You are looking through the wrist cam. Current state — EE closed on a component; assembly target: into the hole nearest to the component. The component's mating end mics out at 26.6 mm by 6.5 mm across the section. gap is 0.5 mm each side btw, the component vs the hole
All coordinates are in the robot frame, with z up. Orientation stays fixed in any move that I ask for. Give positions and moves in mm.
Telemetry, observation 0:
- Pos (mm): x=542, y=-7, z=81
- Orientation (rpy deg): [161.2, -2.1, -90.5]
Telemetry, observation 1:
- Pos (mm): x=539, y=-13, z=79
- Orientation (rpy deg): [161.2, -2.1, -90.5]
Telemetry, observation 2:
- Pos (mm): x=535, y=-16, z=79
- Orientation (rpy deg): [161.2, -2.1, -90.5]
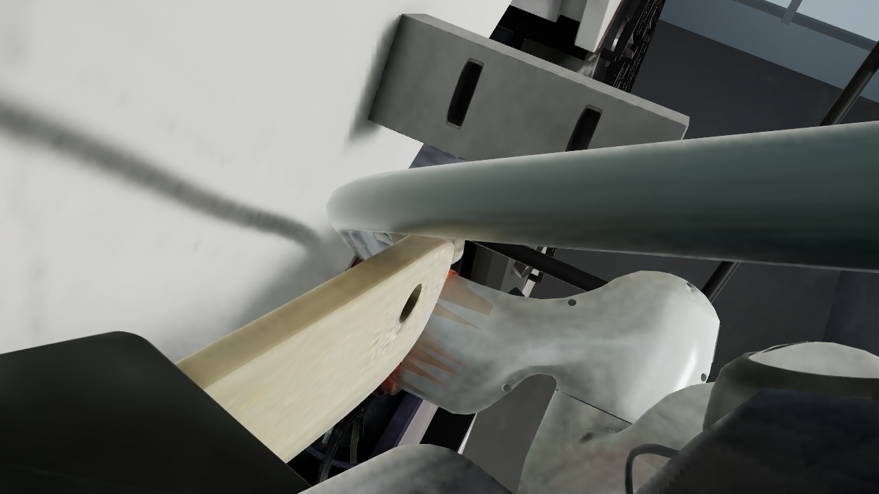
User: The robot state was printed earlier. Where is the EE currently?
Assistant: x=535, y=-16, z=79

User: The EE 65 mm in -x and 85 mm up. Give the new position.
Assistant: x=470, y=-16, z=164
